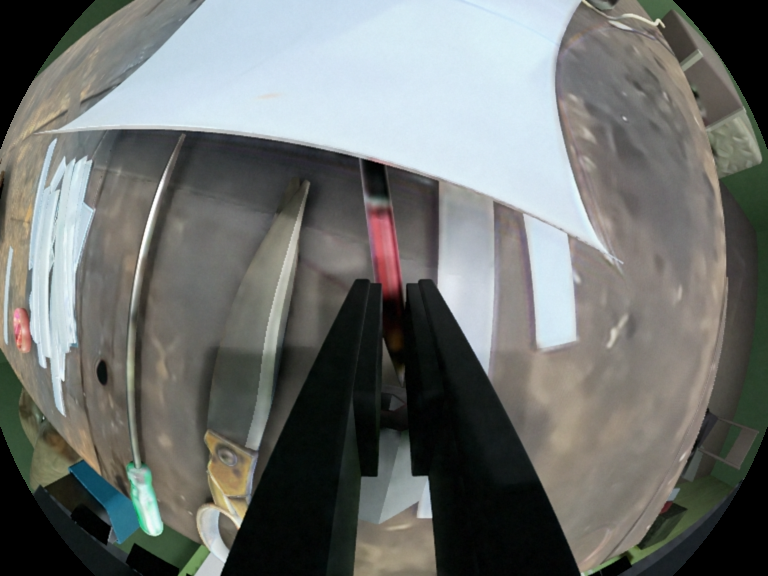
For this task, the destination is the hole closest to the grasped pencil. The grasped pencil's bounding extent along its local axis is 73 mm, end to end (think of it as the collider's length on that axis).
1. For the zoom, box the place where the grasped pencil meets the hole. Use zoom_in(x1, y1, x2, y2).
zoom_in(310, 230, 500, 420)
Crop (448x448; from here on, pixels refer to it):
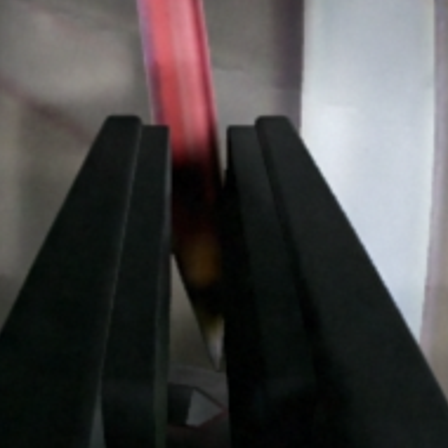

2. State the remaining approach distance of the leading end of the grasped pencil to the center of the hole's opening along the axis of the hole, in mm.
2 mm

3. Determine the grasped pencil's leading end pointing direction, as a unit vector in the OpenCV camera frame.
[0.13, 0.99, 0.04]

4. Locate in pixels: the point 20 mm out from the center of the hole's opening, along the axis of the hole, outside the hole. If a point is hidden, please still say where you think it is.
[201, 221]

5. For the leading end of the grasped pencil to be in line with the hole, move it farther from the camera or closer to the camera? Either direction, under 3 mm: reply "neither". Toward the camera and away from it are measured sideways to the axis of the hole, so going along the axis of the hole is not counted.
Closer

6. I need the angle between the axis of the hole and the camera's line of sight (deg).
69 degrees

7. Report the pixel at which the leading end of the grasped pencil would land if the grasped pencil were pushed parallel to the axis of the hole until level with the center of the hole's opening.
[213, 381]

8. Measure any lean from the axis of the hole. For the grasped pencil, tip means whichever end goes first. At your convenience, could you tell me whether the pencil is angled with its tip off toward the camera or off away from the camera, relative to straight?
Away

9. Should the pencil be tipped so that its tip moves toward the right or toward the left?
Its tip should move toward the left.

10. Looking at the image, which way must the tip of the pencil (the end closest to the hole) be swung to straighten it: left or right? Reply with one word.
left

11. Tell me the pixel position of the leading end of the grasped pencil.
[216, 369]

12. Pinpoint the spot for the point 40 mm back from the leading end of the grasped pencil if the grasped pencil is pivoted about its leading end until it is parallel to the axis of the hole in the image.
[277, 40]

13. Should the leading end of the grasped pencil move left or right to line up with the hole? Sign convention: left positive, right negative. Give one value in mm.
5

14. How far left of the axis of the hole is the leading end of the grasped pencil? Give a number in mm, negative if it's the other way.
-5

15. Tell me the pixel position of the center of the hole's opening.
[167, 401]
